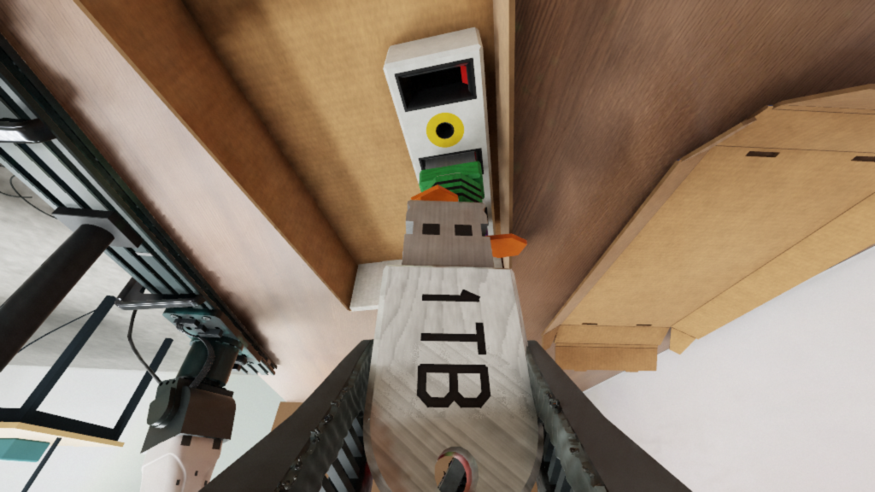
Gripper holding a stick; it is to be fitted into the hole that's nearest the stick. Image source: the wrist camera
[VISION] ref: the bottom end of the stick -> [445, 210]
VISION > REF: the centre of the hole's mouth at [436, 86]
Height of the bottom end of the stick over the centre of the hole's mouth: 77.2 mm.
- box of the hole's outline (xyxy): [398, 62, 473, 108]
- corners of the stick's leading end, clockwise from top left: [408, 198], [484, 201], [479, 220], [408, 218]
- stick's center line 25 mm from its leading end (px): [446, 253]
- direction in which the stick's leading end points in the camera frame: [0.00, -0.77, 0.63]
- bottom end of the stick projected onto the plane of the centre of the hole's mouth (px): [443, 121]
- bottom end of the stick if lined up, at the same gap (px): [436, 173]
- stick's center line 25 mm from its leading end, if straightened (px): [446, 253]
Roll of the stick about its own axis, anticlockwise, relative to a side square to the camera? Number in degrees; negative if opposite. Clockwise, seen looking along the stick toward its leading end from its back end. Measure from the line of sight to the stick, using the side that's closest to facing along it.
-5.2
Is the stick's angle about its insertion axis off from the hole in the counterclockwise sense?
No.
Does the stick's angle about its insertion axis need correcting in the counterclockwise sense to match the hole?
Yes.
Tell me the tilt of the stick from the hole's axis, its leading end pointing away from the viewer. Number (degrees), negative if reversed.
0.6
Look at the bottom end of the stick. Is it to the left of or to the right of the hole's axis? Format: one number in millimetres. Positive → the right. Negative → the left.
4
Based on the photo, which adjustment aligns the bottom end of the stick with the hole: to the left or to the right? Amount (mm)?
4 mm left
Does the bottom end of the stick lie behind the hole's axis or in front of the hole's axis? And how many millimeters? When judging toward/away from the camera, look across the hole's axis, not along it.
21 mm behind
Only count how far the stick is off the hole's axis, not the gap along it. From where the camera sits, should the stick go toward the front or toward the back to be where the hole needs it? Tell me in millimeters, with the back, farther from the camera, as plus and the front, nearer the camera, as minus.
-21 mm
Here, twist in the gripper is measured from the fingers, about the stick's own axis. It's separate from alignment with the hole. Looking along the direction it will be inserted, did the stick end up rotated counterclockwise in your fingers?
No
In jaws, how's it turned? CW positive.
+7.6°
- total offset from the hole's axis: 21 mm
